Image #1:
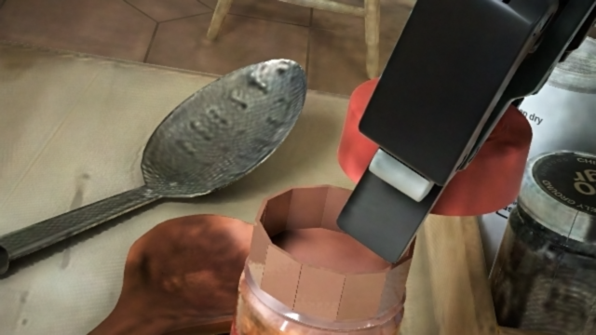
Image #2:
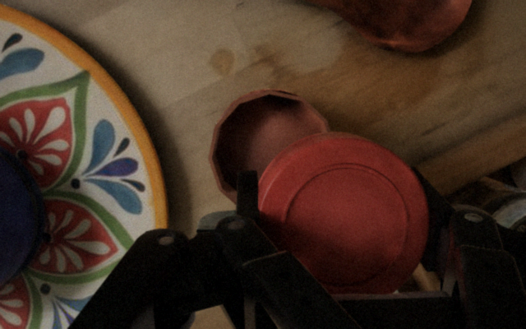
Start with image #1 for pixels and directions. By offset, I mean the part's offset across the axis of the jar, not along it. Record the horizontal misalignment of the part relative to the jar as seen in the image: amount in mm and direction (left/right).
23.1 mm right

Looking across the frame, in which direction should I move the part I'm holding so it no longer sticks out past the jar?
To the left.

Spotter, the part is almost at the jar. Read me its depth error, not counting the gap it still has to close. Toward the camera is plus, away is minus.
-13.7 mm

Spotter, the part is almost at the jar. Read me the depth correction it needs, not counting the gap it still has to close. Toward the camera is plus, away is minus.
+13.7 mm
